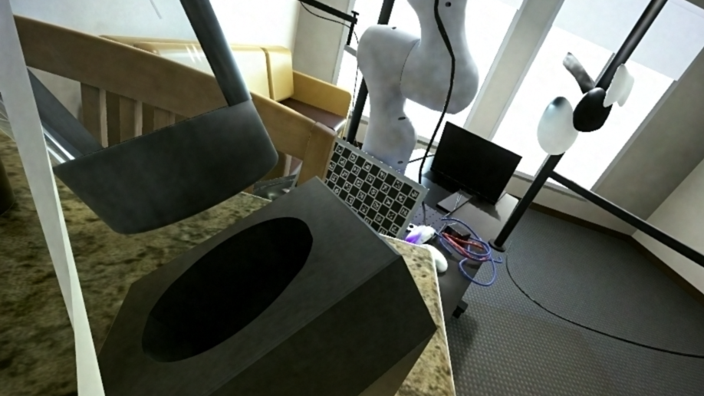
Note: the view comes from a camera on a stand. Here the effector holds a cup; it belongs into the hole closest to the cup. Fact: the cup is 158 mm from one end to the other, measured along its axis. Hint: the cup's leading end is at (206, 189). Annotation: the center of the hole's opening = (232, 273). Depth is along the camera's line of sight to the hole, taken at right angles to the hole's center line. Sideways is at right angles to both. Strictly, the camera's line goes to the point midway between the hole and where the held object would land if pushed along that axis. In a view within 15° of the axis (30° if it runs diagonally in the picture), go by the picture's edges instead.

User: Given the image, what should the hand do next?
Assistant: Tilt the cup's rear end 6.1° to the left, pivoting on its leading end. Shift the cup 16.0 mm to the left and 25.4 mm toward the viewer. Then slide it straight in.
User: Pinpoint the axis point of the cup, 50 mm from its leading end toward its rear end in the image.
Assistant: (128, 77)
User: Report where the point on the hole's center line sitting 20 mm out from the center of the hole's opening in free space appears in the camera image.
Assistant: (199, 241)
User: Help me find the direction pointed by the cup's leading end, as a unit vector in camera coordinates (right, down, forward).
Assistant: [0.28, 0.83, 0.49]
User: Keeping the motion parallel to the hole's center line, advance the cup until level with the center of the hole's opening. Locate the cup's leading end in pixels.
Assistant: (246, 235)
